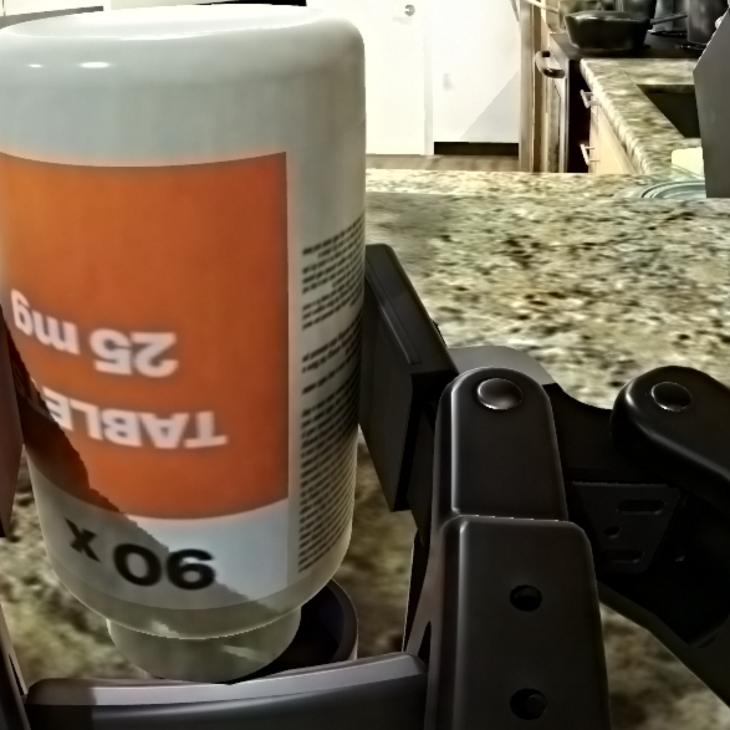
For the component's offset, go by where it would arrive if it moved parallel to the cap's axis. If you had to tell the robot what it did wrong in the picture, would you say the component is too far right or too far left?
I'd say it's too far left.

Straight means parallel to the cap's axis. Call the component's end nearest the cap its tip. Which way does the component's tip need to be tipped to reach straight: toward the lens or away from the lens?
Toward the lens, by 2.0°.
